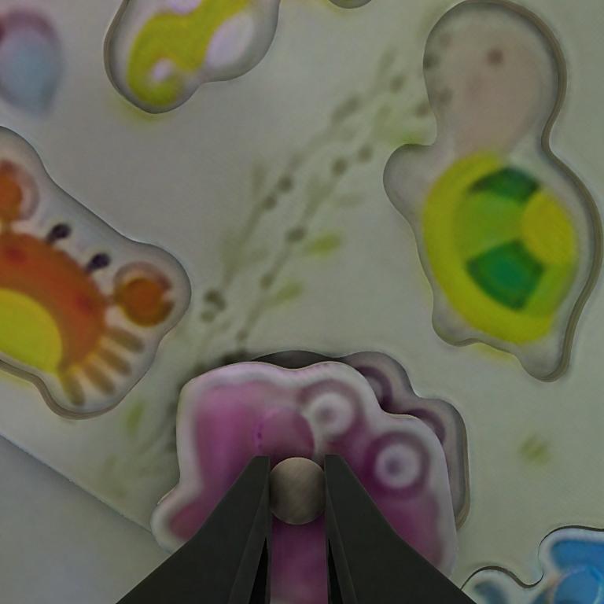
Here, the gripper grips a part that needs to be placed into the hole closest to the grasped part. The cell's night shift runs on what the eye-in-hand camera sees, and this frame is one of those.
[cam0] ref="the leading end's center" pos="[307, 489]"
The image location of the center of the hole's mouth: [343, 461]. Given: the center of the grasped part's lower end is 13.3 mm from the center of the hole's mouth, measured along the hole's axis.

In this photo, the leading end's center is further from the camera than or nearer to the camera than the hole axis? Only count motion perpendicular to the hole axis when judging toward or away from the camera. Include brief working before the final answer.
Leading end at [307, 489], hole at [343, 461]
Gap along the axis ≈ 13.3 mm
Pushed straight in, it lands at [303, 457]
Its miss has a component of 11.7 px nearer to the camera
Scale that way ≈ 3.9 px/mm
Offset = 11.7 / 3.9 = 3.0 mm
Final answer: nearer
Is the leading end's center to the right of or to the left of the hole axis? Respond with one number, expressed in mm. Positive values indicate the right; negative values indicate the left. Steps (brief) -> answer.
Leading end at [307, 489], hole at [343, 461]
Gap along the axis ≈ 13.3 mm
Pushed straight in, it lands at [303, 457]
Its miss has a component of 39.1 px to the left
Scale that way ≈ 4.33 px/mm
Offset = 39.1 / 4.33 = 9.0 mm
Final answer: -9.0
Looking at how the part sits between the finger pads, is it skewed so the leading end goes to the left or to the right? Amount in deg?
left, 1°
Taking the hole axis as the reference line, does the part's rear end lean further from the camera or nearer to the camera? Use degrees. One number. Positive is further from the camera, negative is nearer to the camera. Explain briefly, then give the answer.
If it were straight, the part would be seen about 32° from end-on
It's seen about 18° from end-on
Its rear end leans 32 - 18 = 14° nearer to the camera, so its leading end points further from the camera
Final answer: -14
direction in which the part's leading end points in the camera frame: [-0.02, 0.00, 1.00]
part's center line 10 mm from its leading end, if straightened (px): [310, 518]
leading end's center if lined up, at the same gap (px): [351, 493]
